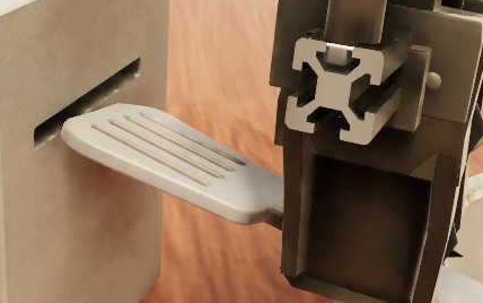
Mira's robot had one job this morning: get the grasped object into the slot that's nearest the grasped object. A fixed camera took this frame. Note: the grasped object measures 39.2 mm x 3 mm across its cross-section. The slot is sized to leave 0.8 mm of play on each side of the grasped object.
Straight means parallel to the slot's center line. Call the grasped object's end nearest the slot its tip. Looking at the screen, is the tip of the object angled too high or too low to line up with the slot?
Too high

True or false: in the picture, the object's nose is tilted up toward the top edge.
True

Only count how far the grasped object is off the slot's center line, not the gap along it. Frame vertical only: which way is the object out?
Toward the bottom

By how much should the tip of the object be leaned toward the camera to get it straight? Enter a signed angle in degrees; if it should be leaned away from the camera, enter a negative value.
-4°

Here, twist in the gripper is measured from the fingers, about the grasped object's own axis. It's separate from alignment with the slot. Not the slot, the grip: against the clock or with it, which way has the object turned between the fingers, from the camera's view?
with

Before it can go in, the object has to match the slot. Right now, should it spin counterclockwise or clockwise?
counterclockwise

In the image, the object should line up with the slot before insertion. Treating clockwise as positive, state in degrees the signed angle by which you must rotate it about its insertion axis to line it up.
-17°
